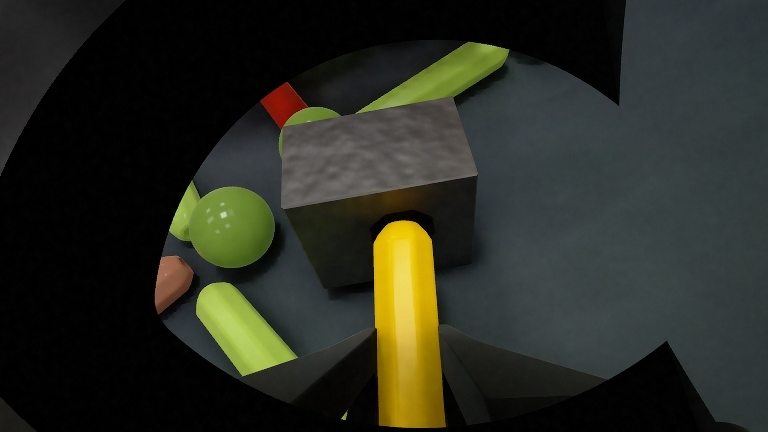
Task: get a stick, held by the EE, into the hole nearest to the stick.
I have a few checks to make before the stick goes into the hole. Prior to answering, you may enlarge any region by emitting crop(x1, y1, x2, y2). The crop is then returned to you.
crop(170, 32, 570, 432)
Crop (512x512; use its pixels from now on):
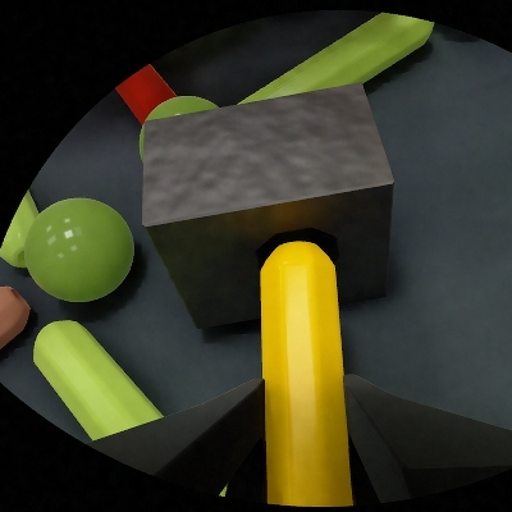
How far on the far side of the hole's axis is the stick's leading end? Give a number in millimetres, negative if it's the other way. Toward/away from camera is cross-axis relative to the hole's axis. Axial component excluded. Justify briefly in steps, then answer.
Leading end at [297, 249], hole at [297, 255]
Gap along the axis ≈ 4.2 mm
Pushed straight in, it lands at [294, 236]
Its miss has a component of 19.2 px toward the camera
Scale that way ≈ 2.24 px/mm
Offset = 19.2 / 2.24 = 8.6 mm
Final answer: -8.6
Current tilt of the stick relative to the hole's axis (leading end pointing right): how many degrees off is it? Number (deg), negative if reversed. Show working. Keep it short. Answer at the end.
Leading end at [297, 249]
50 mm back along its center line: [308, 469]
If it were straight, that would be at [334, 458]
The difference has a component of 28.4 px left
At about 4.96 px/mm, that's 28.4 / 4.96 = 5.7 mm
Its back end leans asin(5.7 / 50) = 7° that way, so its leading end points right
Final answer: 7
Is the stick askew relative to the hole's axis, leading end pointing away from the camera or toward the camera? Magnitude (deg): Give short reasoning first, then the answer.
If it were straight, the stick would be seen about 55° from end-on
It's seen about 67° from end-on
Its back end leans 67 - 55 = 12° away from the camera, so its leading end points toward the camera
Final answer: Toward, 12°
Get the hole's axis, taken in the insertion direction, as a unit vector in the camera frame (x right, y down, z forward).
[-0.12, -0.80, 0.59]
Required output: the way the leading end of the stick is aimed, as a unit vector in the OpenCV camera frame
[-0.03, -0.91, 0.42]
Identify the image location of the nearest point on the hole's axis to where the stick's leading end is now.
[300, 268]
